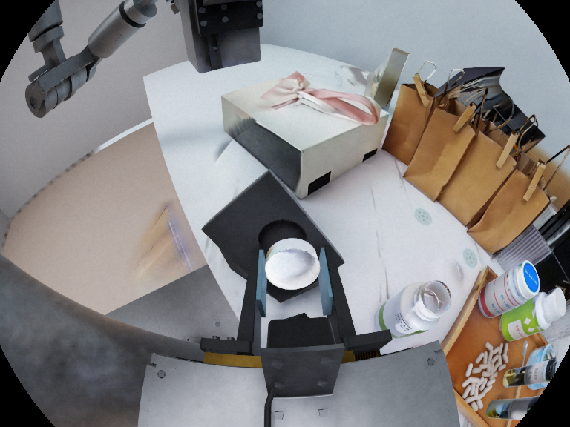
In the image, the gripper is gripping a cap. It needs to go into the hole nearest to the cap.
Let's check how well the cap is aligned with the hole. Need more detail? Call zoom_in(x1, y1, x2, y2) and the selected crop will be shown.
zoom_in(230, 180, 350, 300)
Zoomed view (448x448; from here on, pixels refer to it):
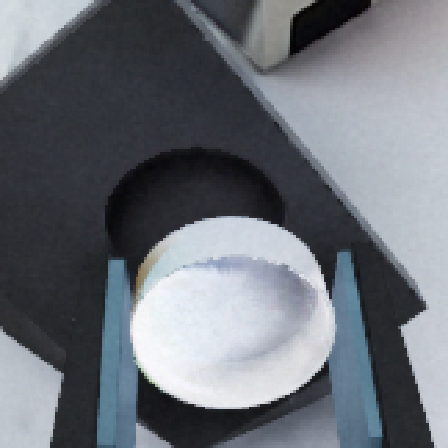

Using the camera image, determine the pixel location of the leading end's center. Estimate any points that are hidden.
(229, 293)

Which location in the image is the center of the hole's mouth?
(195, 234)

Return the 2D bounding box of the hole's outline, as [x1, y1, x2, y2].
[101, 148, 288, 311]

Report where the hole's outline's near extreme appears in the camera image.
(188, 147)

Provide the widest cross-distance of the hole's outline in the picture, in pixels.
187

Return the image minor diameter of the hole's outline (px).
163

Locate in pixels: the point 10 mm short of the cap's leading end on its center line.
(231, 325)

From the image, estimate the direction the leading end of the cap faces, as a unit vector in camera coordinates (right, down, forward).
[-0.02, -0.45, 0.89]

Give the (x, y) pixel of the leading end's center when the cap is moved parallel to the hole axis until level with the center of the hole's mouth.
(225, 257)

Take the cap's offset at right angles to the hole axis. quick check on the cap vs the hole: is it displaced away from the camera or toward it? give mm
away from the camera, 6.2 mm

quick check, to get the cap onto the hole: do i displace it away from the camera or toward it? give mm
toward the camera, 6.2 mm

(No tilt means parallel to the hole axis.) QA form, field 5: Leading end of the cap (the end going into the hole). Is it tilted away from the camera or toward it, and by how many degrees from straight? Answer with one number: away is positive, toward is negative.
-6.3°

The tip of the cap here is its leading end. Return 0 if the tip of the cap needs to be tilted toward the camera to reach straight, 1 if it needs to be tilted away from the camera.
1

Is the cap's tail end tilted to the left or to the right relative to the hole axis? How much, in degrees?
0.6° left
